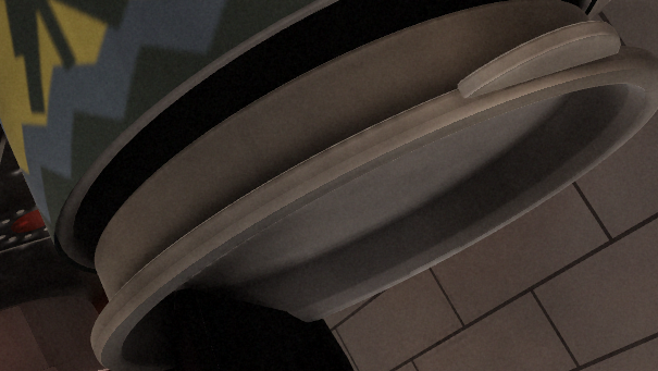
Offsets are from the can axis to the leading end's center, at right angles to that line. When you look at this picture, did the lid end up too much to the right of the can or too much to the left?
left

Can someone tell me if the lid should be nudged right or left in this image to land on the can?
It should be nudged right.

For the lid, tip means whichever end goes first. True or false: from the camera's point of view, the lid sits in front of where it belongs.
False
